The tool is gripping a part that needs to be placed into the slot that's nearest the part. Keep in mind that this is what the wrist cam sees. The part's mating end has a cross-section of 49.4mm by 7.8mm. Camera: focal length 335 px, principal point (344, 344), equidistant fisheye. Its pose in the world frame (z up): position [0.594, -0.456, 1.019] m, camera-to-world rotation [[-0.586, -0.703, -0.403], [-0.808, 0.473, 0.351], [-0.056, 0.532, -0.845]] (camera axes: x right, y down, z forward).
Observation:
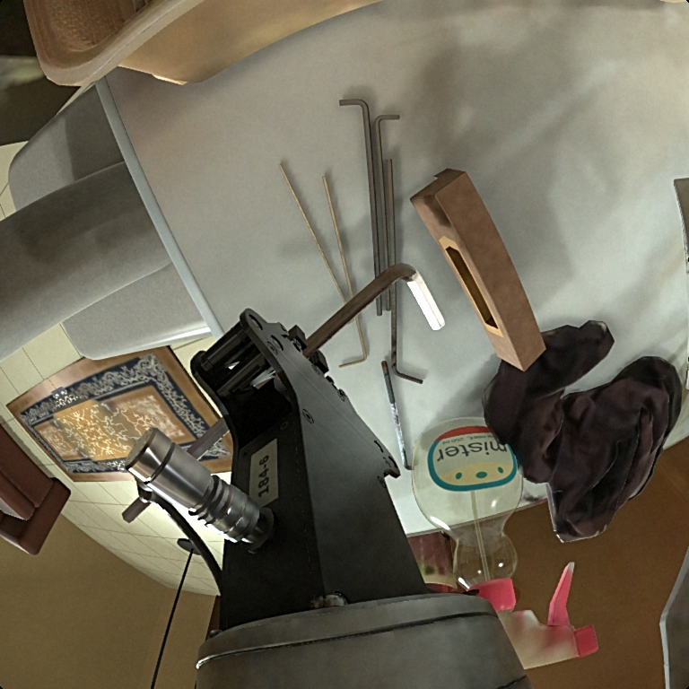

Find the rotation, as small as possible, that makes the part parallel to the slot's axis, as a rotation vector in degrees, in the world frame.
[-5, 0, 0]

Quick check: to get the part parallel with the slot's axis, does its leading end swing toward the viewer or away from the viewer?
Toward

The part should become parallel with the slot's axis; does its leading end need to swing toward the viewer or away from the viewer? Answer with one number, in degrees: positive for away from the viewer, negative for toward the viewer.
-4

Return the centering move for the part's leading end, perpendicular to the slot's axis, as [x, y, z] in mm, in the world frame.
[-4.6, -10.2, 24.7]

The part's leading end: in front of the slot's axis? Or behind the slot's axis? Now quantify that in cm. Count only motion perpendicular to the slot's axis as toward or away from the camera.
Behind, 2.15 cm

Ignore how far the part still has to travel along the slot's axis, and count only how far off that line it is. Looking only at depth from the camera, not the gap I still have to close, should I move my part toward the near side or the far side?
Toward the near side.

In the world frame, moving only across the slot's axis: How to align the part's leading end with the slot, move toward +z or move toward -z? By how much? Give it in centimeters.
+z, 2.47 cm

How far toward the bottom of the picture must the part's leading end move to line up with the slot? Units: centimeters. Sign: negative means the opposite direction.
1.66

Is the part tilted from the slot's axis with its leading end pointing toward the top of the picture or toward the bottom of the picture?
Up

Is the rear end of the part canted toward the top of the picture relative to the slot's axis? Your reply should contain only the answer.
No
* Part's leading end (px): (427, 287)
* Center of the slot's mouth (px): (473, 288)
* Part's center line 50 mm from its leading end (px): (363, 345)
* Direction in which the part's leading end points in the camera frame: [0.74, -0.67, 0.07]
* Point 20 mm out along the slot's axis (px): (445, 312)
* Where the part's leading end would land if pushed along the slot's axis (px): (442, 274)
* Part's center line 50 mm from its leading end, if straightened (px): (360, 343)
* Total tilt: 5 degrees
